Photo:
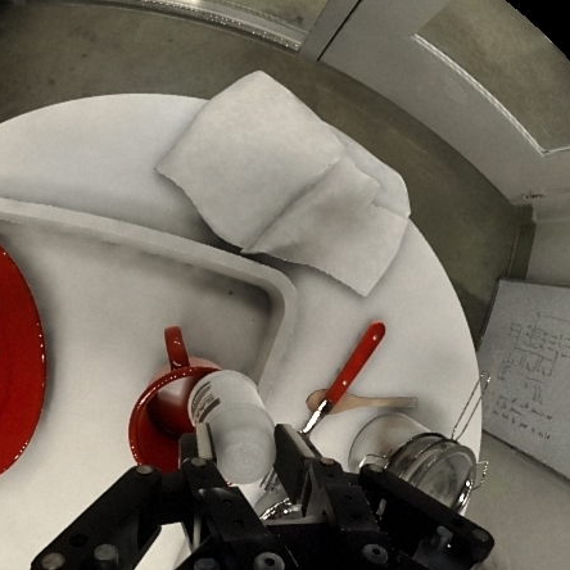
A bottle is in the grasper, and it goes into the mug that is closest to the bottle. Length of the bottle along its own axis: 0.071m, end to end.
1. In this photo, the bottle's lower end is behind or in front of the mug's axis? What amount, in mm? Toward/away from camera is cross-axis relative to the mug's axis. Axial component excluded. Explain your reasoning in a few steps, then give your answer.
Leading end at [224, 406], mug at [198, 436]
Gap along the axis ≈ 8.8 mm
Pushed straight in, it lands at [223, 401]
Its miss has a component of 26.5 px toward the viewer
Scale that way ≈ 1.45 px/mm
Offset = 26.5 / 1.45 = 18.3 mm
Answer: 18.3 mm in front

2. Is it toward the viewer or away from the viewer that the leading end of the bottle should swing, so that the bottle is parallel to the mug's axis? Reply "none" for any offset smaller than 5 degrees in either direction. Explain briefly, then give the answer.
If it were straight, the bottle would be seen about 19° from end-on
It's seen about 22° from end-on
Its back end leans 22 - 19 = 3° away from the viewer, so its leading end points toward the viewer
Answer: none

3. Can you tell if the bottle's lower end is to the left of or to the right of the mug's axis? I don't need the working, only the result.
Right

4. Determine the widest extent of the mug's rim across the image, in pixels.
123

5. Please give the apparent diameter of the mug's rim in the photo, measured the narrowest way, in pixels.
113

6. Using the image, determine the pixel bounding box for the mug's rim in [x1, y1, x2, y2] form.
[136, 375, 258, 489]
